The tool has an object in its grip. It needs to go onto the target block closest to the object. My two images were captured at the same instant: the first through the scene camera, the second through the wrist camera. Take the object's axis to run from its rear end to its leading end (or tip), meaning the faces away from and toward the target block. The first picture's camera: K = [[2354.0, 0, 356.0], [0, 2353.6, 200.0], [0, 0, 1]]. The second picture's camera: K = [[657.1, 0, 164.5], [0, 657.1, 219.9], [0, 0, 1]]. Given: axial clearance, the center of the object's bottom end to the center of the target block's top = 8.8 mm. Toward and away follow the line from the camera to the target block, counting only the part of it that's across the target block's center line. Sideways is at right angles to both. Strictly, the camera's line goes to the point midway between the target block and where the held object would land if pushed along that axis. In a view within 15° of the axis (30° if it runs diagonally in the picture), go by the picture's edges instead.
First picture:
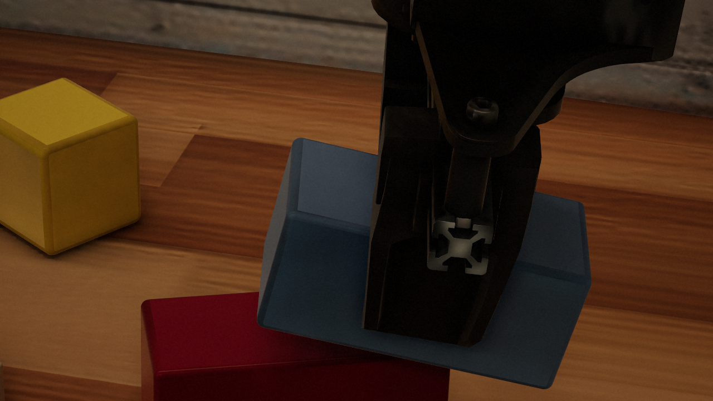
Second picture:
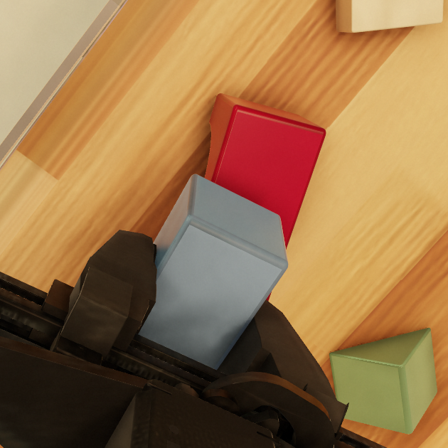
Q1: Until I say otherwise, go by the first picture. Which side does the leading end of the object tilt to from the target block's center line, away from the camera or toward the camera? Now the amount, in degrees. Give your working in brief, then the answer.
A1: Leading end at (404, 319)
10 mm back along its center line: (417, 279)
If it were straight, that would be at (405, 275)
The difference has a component of 2.5 px toward the camera
At about 2.6 px/mm, that's 2.5 / 2.6 = 1.0 mm
Its rear end leans asin(1.0 / 10) = 6° that way, so its leading end points away from the camera
Answer: Away, 6°

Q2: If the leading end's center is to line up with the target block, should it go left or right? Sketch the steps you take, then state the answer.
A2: Leading end at (404, 319), target block at (293, 323)
Gap along the axis ≈ 8.8 mm
Pushed straight on, it lands at (402, 356)
Its miss has a component of 110.0 px right
Scale that way ≈ 4.93 px/mm
Offset = 110.0 / 4.93 = 22.3 mm
Answer: Left

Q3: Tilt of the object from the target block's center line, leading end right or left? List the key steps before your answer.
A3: Leading end at (404, 319)
10 mm back along its center line: (417, 279)
If it were straight, that would be at (405, 275)
The difference has a component of 11.8 px right
At about 5.09 px/mm, that's 11.8 / 5.09 = 2.3 mm
Its rear end leans asin(2.3 / 10) = 13° that way, so its leading end points left
Answer: Left

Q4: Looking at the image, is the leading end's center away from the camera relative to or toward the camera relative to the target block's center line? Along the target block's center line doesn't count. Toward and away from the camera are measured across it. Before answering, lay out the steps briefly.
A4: The first picture: leading end at (404, 319), target block at (293, 323)
The second picture: leading end at (187, 274), target block at (251, 214)
Let g be the gap along the axis, d the offset away from the first picture's camera, and s the offset to the right in the first picture
s ≈ 22.3 mm
In the first picture it looks 1.1 mm out along the axis: 0.85 g + 0.53 d - 0.01 s = 1.1
In the second picture it looks 2.1 mm out along the axis: 0.36 g + 0.85 d + 0.39 s = 2.1
Solving: g = 8.7 mm, d = -11.4 mm
Answer: Toward

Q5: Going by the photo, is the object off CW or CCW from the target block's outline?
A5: It's off 11° CW.

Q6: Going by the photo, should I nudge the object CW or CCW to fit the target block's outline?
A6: Nudge it 11° CCW.

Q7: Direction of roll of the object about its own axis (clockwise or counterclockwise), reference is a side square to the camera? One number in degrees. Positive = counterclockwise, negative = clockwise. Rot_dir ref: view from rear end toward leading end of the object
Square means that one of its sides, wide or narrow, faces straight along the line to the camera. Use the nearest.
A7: 11
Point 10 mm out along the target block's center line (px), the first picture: (293, 281)
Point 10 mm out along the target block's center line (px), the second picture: (259, 224)
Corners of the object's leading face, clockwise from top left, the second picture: (193, 170), (281, 214), (182, 364), (104, 328)
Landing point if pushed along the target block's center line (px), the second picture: (183, 264)

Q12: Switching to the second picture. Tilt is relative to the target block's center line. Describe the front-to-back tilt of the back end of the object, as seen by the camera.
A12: Leaning away from the camera

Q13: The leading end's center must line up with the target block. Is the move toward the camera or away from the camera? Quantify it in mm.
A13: Toward, 3.2 mm

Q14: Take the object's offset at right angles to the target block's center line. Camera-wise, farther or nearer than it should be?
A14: Farther
